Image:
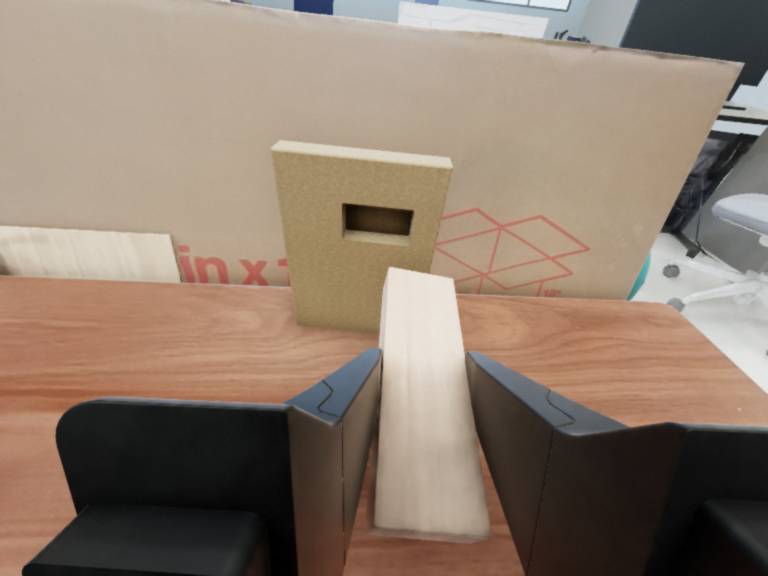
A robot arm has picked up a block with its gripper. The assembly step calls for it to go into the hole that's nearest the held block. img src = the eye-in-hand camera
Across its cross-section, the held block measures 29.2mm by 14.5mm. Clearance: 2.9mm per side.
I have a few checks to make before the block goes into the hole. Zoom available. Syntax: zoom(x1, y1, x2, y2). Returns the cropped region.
zoom(230, 126, 680, 576)
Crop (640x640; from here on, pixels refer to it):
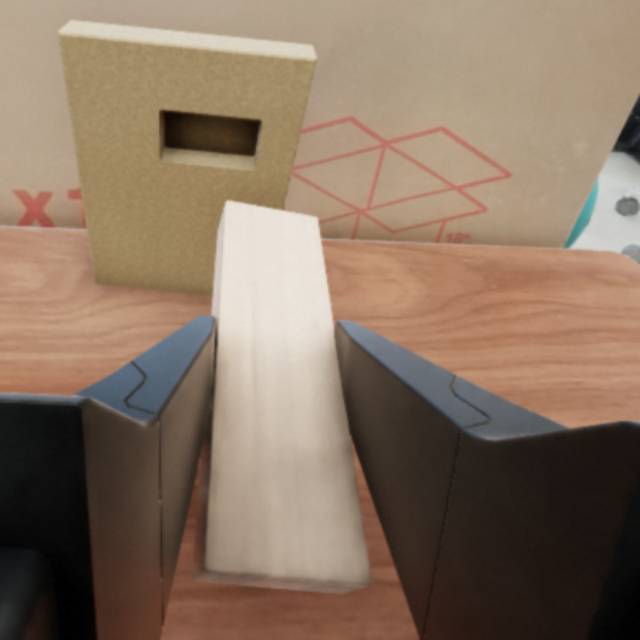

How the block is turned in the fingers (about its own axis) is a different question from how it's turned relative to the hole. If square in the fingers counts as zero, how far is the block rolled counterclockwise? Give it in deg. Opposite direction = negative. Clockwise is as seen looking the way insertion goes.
-12

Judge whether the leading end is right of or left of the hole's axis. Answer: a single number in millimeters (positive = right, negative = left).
20.5

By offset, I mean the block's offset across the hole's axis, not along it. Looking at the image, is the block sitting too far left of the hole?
No

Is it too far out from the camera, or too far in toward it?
Too far out from the camera, 12.4 mm.

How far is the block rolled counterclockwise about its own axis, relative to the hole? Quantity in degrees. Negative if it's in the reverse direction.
-7

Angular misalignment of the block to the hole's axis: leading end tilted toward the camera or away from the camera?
toward

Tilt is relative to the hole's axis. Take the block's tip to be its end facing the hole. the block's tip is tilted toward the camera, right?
yes

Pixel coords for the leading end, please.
[266, 223]

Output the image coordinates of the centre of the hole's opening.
[209, 141]

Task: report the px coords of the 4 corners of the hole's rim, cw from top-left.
[159, 109], [262, 120], [254, 171], [159, 161]

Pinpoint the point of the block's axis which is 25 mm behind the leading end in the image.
[268, 287]

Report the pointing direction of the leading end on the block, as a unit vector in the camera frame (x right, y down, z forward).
[0.05, -0.71, 0.70]

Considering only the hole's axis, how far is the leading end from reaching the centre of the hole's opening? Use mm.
28.7 mm

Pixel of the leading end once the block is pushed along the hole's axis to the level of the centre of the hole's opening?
[264, 174]
